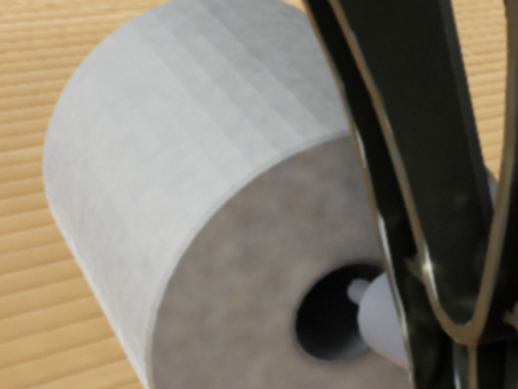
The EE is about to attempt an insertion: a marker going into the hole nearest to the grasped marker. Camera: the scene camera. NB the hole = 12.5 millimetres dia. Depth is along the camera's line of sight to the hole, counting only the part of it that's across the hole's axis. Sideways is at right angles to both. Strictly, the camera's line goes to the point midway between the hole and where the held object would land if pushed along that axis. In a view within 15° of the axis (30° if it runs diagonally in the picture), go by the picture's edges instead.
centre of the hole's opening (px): (347, 312)
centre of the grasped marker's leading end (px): (354, 288)
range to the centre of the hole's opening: 14.6 cm
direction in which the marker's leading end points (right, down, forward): [-0.56, -0.12, 0.82]
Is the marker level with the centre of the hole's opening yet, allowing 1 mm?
yes
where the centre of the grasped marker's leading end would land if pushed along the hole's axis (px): (351, 285)
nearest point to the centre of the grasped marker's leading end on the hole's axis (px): (349, 315)
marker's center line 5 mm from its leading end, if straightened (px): (374, 311)
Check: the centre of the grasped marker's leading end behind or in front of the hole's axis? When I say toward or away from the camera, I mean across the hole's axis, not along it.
in front
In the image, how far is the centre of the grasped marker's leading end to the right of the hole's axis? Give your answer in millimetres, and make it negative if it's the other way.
2.2
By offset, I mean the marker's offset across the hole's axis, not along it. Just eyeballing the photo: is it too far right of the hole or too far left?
It's too far right.
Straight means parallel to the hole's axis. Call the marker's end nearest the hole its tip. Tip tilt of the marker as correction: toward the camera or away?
As correction, the tip should be tilted 11° toward the camera.
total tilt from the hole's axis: 15°
